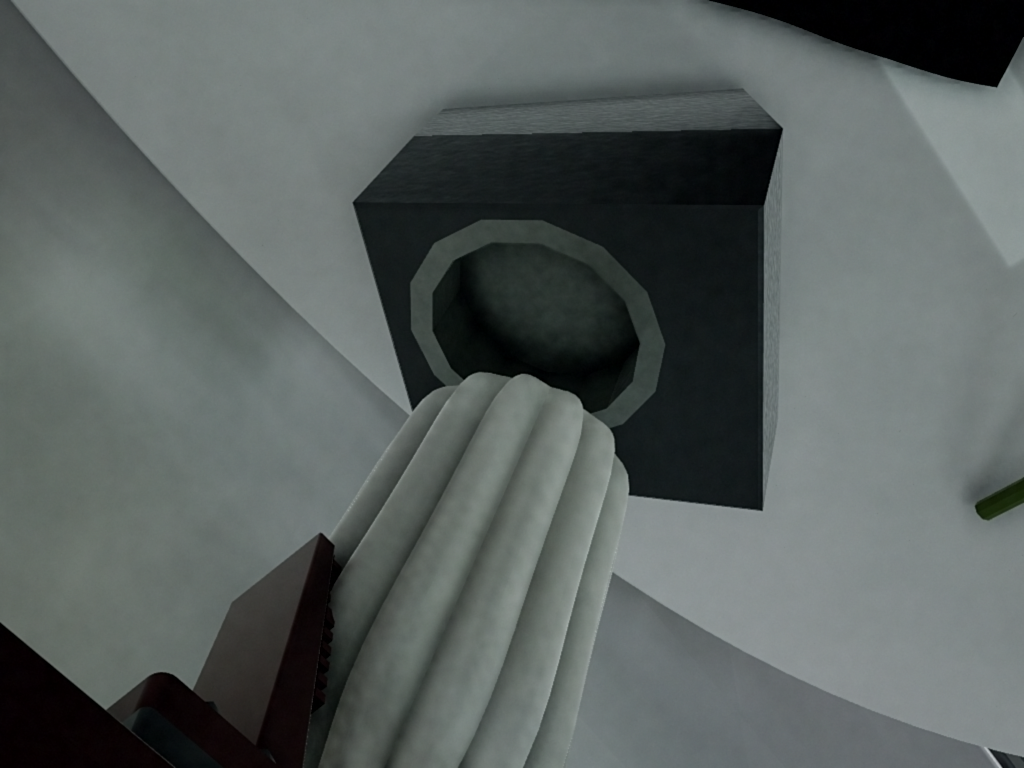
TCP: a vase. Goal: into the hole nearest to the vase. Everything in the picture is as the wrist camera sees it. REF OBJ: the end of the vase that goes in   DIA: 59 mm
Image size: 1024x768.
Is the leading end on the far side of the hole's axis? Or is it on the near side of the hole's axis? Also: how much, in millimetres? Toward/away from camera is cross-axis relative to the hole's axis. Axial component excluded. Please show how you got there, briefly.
Leading end at (523, 447), hole at (532, 336)
Gap along the axis ≈ 33.4 mm
Pushed straight in, it lands at (560, 367)
Its miss has a component of 15.5 px to the far side
Scale that way ≈ 2.77 px/mm
Offset = 15.5 / 2.77 = 5.6 mm
Answer: far side, 5.6 mm

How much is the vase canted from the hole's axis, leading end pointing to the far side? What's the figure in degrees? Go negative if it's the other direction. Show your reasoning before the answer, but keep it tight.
If it were straight, the vase would be seen about 47° from end-on
It's seen about 42° from end-on
Its tail end leans 47 - 42 = 5° to the near side, so its leading end points to the far side
Answer: 5

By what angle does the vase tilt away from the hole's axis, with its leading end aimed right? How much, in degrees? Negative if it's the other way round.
-1
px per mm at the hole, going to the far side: 2.8
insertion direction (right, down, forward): [0.31, -0.61, 0.73]
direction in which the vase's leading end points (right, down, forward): [0.28, -0.56, 0.78]
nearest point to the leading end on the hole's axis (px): (491, 414)
